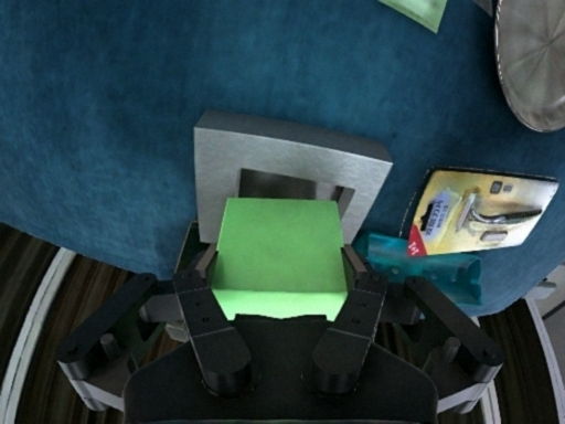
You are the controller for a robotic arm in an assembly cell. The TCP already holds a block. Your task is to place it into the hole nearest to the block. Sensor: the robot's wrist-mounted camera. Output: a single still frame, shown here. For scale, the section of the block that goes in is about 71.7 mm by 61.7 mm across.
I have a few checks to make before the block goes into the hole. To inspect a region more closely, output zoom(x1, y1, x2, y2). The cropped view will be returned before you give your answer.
zoom(170, 120, 400, 350)
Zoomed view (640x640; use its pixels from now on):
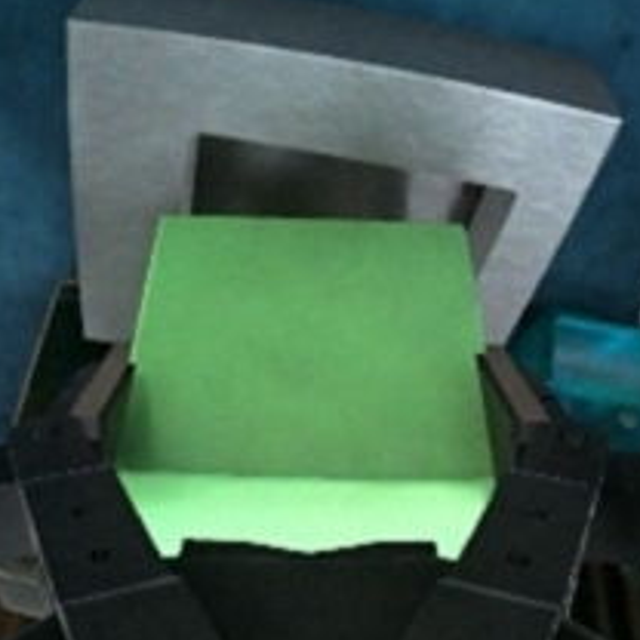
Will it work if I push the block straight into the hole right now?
No. Twist the block 9° clockwise, as seen from its tail end. Move the block 5 mm right and 10 mm closer to the camera. Then slide it straight in.
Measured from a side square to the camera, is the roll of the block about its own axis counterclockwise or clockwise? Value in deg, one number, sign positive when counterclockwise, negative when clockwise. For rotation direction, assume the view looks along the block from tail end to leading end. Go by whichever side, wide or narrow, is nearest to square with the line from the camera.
2
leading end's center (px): (309, 301)
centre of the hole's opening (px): (330, 264)
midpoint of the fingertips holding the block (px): (308, 387)
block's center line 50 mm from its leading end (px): (298, 476)
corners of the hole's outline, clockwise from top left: (186, 130), (520, 188), (437, 363), (173, 325)
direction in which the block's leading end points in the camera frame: [0.04, -0.72, 0.70]
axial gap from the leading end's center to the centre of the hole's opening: 3 mm
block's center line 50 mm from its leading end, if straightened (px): (298, 473)
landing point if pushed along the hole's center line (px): (310, 292)
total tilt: 2°
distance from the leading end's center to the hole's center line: 11 mm
